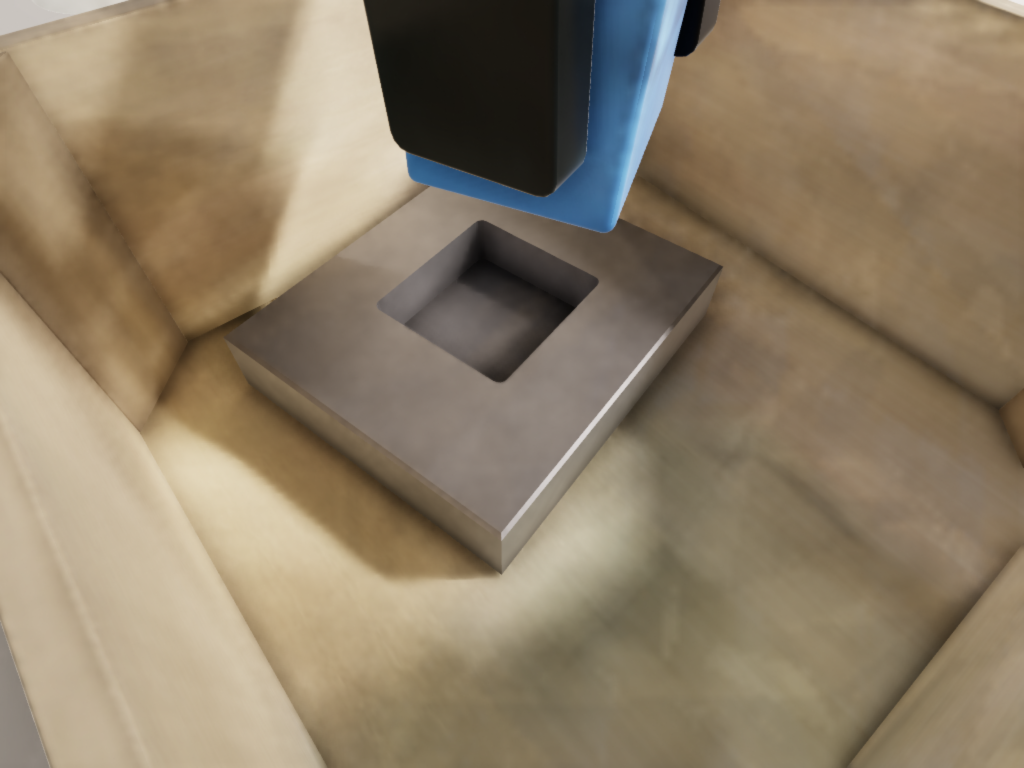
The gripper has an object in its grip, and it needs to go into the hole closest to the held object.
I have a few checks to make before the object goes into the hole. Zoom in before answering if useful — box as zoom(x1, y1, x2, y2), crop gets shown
zoom(310, 60, 810, 560)
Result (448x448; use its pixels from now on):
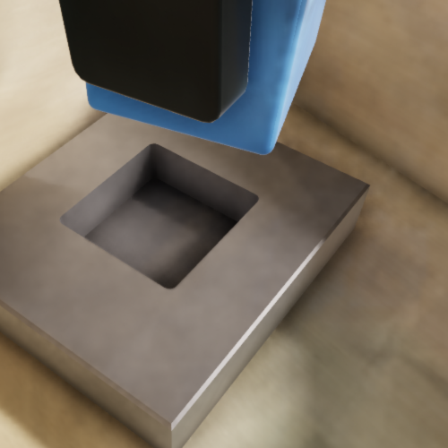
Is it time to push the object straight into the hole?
No. Swing the object's back end 3° farther from the camera, pivoting on its leading end. Roll it 17° clockwise, as seen from its back end. Shift the object 8 mm left and 2 mm farther from the camera. Then guide it straight in.
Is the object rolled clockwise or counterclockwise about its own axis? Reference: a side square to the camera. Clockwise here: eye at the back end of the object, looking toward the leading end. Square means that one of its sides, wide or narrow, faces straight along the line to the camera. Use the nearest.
clockwise
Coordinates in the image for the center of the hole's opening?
[160, 208]
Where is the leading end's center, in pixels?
[207, 76]
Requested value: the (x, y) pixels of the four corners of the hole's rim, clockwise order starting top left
[56, 220], [152, 141], [261, 197], [171, 291]
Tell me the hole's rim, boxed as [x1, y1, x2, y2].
[56, 141, 261, 291]
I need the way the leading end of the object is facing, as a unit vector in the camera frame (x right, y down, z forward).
[-0.03, 0.55, 0.83]
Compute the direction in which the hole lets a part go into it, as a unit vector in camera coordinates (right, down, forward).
[-0.01, 0.59, 0.80]
